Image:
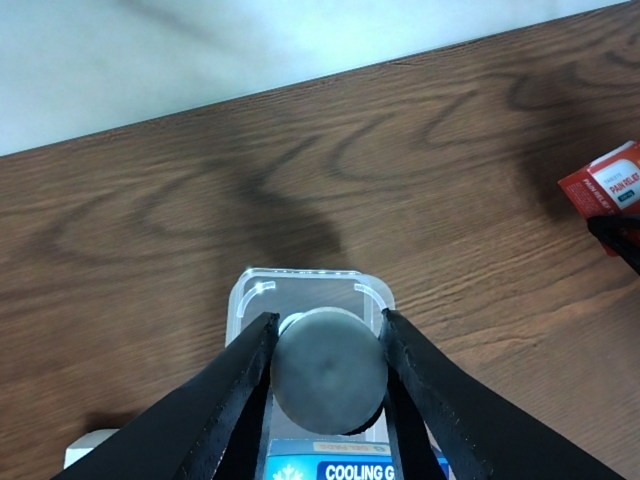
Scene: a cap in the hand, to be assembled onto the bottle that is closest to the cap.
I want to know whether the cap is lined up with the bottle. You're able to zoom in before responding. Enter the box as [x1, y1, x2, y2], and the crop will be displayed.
[140, 220, 390, 470]
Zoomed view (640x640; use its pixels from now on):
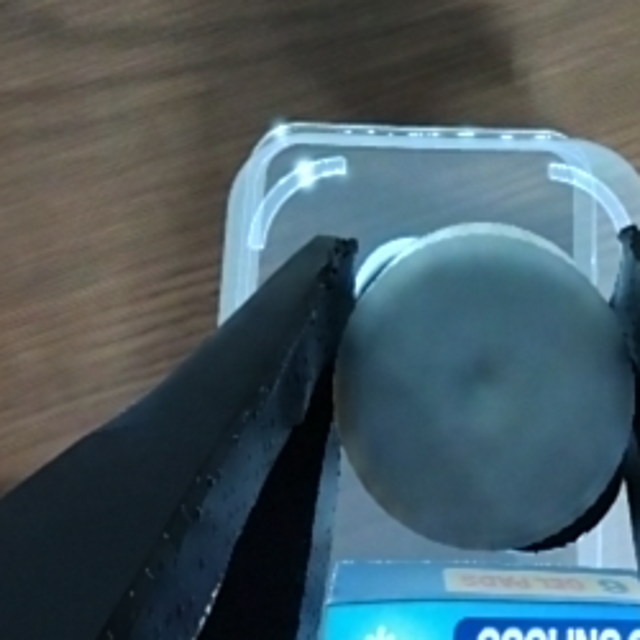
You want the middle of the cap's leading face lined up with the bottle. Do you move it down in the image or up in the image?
Down
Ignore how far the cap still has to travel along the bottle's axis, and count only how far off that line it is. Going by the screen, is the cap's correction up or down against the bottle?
The correction is down on the screen.
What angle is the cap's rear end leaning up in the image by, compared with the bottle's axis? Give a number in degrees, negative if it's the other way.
-2
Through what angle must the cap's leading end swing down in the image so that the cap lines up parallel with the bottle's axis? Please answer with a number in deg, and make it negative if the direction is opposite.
2
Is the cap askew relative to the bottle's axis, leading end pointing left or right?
Right
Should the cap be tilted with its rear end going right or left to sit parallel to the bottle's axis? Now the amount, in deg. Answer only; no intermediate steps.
8 deg right
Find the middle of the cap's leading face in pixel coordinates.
(483,356)
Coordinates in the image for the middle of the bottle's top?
(533,445)
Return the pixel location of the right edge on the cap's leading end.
(615,357)
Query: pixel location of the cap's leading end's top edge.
(482,222)
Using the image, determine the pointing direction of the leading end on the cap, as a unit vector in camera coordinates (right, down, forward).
[0.03, 0.15, 0.99]
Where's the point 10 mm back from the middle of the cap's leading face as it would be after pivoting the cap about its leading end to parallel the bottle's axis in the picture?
(496,374)
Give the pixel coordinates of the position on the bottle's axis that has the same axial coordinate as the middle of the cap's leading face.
(546,464)
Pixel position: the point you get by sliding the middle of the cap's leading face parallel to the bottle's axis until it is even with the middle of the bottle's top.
(475,345)
